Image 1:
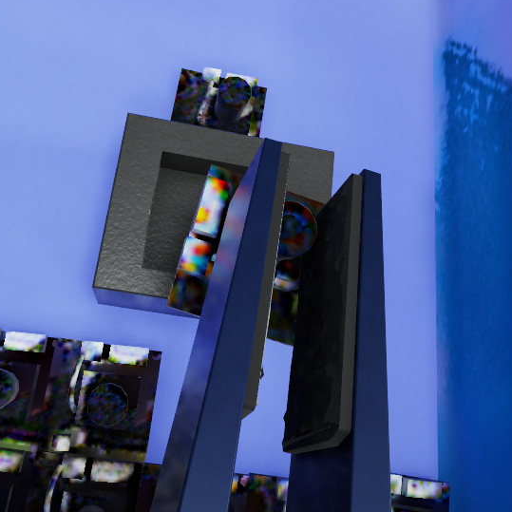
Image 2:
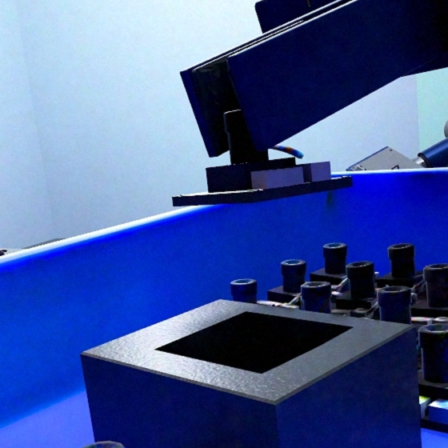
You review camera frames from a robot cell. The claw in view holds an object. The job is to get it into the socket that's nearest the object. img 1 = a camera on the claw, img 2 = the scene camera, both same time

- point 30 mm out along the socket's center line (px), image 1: [227, 188]
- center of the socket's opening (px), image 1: [211, 217]
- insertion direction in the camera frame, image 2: [0.13, 0.96, 0.23]
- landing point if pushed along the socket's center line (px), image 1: [232, 281]
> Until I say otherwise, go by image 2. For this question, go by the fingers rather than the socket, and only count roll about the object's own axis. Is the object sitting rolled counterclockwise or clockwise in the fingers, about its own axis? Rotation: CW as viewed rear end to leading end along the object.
clockwise
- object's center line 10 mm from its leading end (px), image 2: [257, 163]
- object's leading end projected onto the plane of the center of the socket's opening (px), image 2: [272, 315]
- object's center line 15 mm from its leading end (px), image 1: [274, 248]
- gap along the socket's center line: 37 mm
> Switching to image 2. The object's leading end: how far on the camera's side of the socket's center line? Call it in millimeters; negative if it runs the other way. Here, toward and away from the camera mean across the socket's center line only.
-21
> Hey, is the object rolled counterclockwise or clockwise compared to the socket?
clockwise
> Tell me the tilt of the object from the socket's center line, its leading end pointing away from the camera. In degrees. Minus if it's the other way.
-4
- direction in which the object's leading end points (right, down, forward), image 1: [-0.19, 0.23, 0.95]
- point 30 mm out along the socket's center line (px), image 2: [242, 234]
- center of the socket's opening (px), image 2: [253, 338]
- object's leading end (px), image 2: [260, 196]
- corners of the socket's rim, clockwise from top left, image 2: [153, 349], [245, 311], [356, 327], [263, 374]
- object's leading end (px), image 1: [257, 257]
